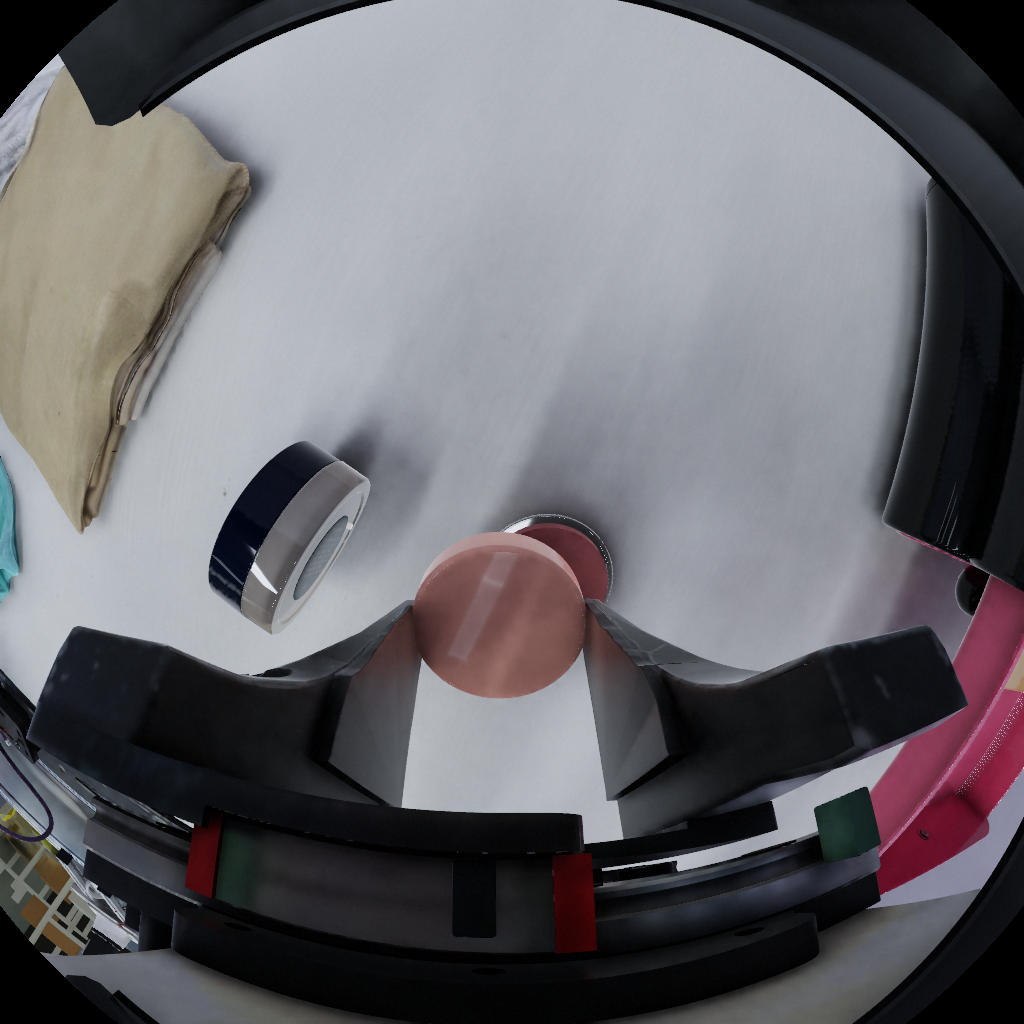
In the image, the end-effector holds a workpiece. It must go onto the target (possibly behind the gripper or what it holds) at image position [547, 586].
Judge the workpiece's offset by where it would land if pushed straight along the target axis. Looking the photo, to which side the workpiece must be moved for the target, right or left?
Right

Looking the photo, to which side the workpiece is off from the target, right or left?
Left

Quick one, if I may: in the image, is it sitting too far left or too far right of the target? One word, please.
left

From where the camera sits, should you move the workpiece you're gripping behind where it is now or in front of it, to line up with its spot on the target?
Behind

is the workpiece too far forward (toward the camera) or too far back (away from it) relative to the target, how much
too far forward, 4 mm
